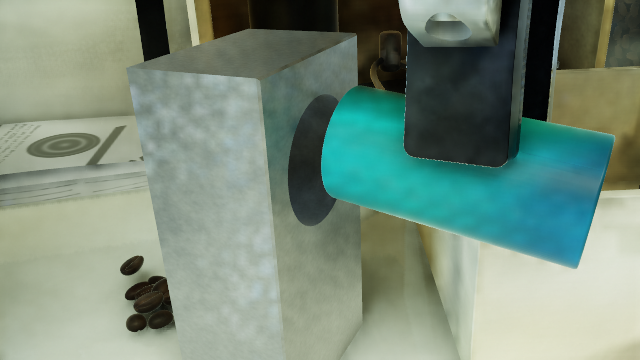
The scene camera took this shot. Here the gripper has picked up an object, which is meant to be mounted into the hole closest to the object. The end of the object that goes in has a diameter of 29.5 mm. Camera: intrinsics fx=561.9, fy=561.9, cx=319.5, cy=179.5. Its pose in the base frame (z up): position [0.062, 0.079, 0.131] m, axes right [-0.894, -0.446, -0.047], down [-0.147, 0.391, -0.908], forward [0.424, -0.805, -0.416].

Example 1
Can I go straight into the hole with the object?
Not yet. Tilt the object's rear end 6° up in the image, pivoting on its leading end. Shift the object 5.8 mm down in the image. Then guide it straight in.

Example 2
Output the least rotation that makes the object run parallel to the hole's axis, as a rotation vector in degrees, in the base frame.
[0, 5, 3]

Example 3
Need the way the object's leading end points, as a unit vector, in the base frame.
[0.99, -0.05, 0.09]
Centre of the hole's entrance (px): (321, 160)
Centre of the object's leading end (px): (348, 142)
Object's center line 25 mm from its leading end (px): (442, 165)
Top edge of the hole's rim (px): (330, 94)
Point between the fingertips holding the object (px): (480, 147)
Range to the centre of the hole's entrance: 14.9 cm
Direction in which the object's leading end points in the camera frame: [-0.87, -0.25, 0.42]
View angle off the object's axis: 67°
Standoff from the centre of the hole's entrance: 7.6 mm
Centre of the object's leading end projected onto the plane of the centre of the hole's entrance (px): (321, 138)
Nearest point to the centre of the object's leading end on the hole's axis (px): (347, 164)
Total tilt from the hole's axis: 6°
